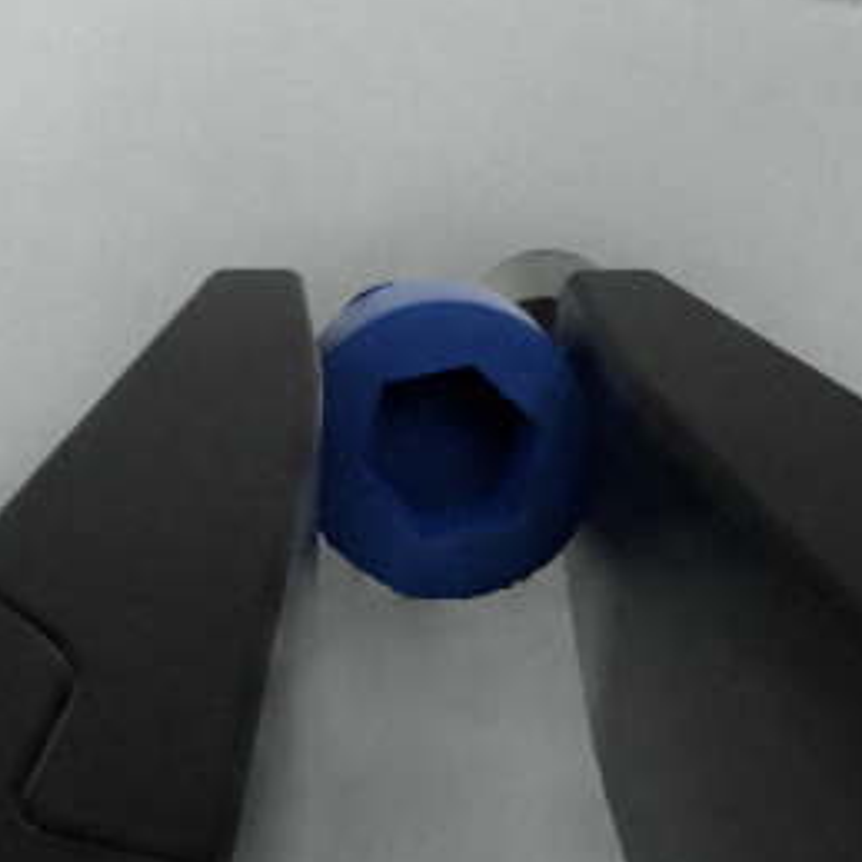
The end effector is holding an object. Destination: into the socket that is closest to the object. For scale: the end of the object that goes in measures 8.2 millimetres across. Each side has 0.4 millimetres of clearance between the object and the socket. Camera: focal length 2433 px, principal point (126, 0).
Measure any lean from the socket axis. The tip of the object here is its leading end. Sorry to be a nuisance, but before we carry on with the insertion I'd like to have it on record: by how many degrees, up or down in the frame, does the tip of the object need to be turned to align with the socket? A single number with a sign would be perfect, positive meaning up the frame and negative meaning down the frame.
-17°

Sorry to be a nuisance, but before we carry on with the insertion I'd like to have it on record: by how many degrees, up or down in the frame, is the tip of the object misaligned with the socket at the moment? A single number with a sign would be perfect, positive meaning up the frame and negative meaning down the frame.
+17°

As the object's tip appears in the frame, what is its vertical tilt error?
Tip tilted up

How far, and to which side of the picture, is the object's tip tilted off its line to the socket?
6° to the left

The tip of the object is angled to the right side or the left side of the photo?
It is angled to the left side.

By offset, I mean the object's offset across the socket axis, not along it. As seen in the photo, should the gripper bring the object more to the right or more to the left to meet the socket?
It should bring it more to the right.

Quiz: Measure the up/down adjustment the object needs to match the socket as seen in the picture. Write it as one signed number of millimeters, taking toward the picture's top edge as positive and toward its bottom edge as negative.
+2.1 mm

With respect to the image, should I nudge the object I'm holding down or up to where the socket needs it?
up

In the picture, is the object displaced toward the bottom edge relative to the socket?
Yes
